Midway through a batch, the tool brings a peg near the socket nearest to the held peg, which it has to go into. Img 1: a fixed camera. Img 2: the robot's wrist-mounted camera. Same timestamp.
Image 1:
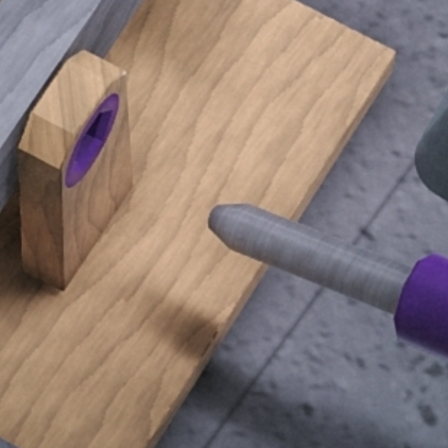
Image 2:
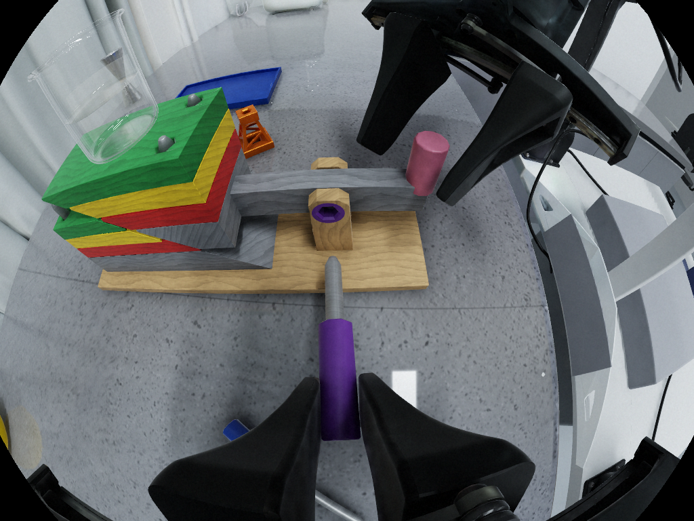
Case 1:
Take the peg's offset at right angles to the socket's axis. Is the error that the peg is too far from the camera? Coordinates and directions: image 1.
Yes
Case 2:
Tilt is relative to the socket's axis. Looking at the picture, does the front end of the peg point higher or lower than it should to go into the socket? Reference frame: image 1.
lower
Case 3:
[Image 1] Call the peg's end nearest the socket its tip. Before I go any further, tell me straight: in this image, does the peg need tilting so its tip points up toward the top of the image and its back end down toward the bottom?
Yes
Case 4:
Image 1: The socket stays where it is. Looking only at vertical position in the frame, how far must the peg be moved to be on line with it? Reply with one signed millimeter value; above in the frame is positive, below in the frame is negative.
+2 mm
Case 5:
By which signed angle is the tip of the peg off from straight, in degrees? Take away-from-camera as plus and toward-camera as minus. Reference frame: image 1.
+9°
